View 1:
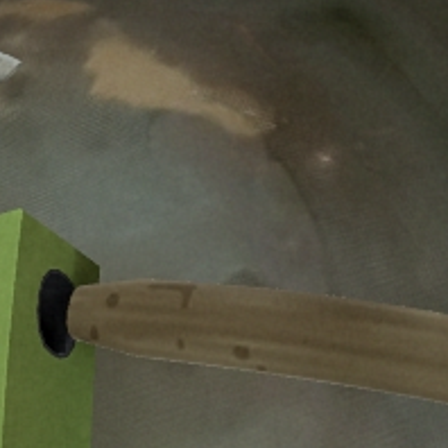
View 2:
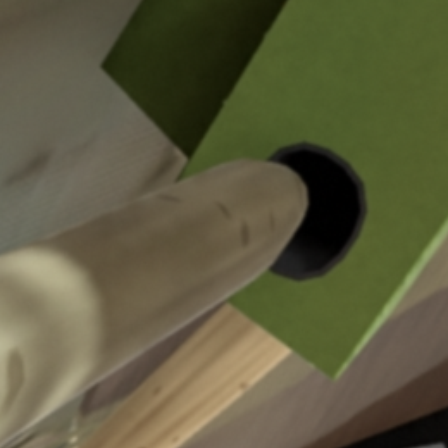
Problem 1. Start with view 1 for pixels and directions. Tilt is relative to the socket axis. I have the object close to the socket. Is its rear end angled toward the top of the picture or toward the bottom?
Bottom

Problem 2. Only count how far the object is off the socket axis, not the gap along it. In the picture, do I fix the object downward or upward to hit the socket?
Fix it upward in the picture.

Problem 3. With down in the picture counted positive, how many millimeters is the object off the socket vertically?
0.7 mm

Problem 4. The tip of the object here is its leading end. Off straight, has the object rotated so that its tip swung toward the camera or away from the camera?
Away from the camera

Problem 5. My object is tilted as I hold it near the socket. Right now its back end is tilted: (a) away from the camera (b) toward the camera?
b

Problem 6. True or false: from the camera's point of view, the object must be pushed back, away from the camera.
False

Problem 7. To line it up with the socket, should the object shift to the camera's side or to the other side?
the camera's side
